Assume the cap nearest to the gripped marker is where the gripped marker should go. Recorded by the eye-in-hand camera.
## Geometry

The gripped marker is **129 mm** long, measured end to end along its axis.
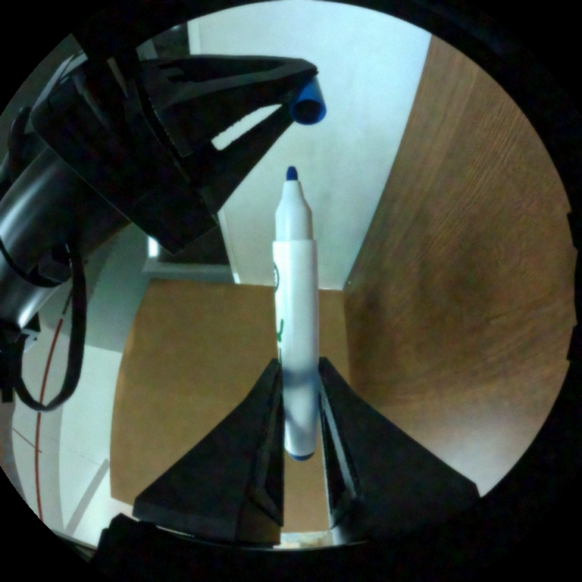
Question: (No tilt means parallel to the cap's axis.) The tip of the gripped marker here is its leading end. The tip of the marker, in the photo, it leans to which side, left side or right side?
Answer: right
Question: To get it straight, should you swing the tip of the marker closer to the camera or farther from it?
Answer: farther
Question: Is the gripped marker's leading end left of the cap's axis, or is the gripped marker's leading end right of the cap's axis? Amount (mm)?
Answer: left, 8 mm
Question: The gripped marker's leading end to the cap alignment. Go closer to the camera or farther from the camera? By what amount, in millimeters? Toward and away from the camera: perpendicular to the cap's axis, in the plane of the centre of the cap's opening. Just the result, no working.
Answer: closer, 4 mm
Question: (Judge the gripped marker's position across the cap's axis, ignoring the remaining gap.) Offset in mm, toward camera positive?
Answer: -4 mm
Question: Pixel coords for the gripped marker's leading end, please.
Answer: [291, 165]
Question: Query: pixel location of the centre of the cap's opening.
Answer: [308, 112]
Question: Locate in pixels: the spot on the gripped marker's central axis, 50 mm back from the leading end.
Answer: [297, 303]
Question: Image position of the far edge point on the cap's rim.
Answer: [308, 123]
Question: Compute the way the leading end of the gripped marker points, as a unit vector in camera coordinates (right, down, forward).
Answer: [-0.04, -0.98, -0.18]
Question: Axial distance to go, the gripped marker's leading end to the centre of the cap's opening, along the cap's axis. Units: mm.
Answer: 28 mm
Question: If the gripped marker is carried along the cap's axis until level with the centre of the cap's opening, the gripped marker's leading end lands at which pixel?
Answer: [289, 120]
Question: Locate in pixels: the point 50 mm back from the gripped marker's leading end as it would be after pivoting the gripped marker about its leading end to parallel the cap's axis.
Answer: [297, 306]
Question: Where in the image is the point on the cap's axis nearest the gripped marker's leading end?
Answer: [314, 157]
